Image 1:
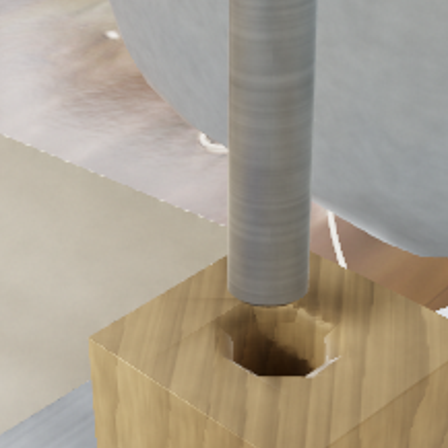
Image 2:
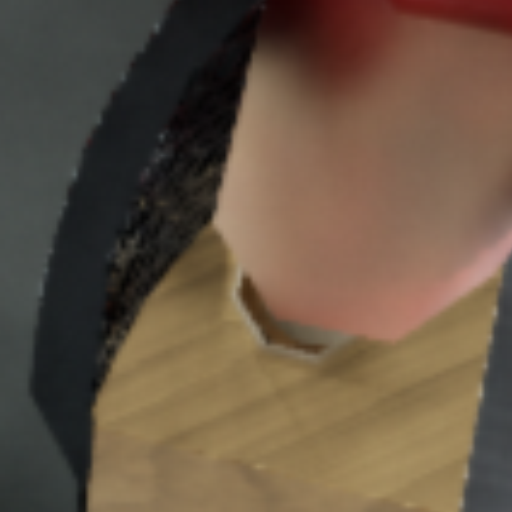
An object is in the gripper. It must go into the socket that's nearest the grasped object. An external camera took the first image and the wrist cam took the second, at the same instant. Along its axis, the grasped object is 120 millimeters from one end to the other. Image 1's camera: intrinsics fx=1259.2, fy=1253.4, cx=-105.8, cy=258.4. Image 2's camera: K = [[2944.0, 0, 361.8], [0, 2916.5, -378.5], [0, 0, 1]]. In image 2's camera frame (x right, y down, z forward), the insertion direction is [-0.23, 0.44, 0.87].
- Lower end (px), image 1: [267, 292]
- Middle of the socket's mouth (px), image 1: [279, 335]
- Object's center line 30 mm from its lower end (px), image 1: [272, 25]
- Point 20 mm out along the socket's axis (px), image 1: [284, 183]
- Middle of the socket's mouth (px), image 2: [309, 280]
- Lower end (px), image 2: [317, 288]
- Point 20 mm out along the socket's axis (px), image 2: [370, 213]
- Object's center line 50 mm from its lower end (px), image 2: [374, 160]
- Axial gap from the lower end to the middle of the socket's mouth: 5.0 mm
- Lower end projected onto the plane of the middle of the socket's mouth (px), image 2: [303, 304]
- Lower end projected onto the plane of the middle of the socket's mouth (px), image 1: [266, 327]

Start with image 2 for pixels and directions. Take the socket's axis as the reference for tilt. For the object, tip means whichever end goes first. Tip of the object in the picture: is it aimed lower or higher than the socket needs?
higher

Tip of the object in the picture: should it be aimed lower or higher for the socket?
lower

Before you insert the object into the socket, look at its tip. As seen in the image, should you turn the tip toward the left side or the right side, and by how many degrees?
The left side, 9 degrees

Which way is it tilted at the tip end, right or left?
right

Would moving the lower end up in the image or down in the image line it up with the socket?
Up

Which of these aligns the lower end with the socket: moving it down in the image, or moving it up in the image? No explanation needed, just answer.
Up

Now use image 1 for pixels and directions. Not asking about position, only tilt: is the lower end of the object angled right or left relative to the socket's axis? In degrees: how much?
0°

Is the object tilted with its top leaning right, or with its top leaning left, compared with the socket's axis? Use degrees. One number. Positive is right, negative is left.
0
